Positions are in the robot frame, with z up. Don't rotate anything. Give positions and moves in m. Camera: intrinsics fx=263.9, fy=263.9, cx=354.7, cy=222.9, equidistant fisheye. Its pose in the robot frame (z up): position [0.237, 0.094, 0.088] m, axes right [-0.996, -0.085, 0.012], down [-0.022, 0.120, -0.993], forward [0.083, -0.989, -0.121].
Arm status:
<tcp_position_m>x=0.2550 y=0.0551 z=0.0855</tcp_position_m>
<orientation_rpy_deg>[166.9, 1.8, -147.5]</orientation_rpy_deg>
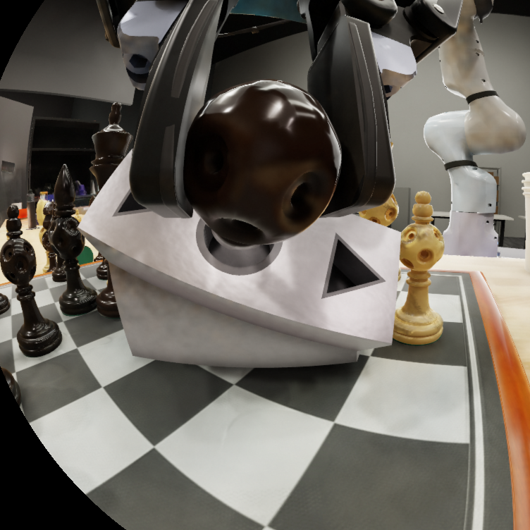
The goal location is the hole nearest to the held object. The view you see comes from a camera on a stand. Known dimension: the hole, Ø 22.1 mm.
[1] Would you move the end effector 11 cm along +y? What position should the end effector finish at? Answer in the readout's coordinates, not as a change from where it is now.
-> x=0.2550 y=0.1651 z=0.0855
